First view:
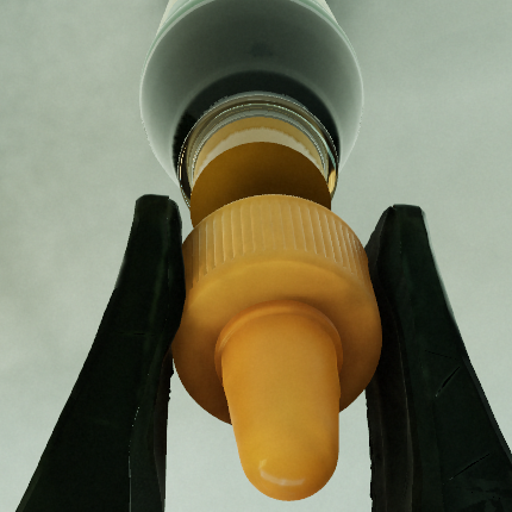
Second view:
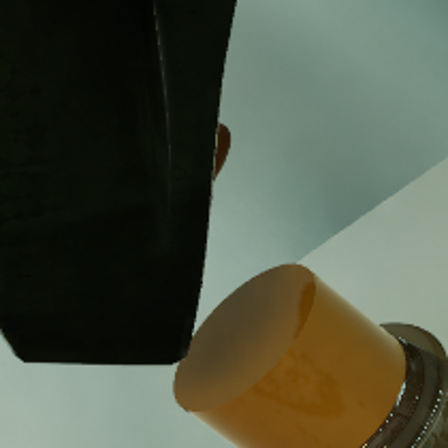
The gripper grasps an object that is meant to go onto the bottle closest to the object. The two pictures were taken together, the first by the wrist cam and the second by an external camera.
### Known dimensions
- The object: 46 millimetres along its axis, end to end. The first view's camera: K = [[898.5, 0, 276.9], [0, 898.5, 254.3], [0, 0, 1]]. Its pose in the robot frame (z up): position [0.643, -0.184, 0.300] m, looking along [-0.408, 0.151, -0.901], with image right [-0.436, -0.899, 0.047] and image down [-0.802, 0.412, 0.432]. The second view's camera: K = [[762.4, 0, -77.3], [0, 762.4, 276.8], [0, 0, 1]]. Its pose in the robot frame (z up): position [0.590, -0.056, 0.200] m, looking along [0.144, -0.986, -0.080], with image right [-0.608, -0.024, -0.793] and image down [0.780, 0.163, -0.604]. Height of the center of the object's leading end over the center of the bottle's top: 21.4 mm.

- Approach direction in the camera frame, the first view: [-0.05, -0.43, 0.90]
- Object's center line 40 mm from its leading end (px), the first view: [290, 447]
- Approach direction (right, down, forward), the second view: [0.79, 0.60, 0.08]
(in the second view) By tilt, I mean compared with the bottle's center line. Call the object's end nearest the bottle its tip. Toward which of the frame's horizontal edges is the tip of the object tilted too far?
Toward the bottom edge
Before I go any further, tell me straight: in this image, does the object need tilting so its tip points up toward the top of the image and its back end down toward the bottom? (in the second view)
Yes
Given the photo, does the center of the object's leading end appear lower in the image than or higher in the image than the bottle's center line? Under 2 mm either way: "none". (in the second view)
Higher
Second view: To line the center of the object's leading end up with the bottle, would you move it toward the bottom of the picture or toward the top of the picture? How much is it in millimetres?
Down, 4.0 mm
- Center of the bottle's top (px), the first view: [260, 209]
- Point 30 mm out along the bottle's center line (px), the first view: [266, 287]
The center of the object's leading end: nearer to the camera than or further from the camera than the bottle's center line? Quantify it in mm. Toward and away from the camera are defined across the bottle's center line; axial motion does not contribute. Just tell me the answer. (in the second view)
Nearer, 0.6 mm
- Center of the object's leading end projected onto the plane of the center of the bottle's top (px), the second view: [260, 315]
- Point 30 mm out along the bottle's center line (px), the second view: [71, 204]
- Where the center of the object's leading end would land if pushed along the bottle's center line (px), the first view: [266, 229]
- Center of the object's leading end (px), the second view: [140, 220]
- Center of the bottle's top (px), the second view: [238, 336]
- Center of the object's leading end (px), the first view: [270, 283]
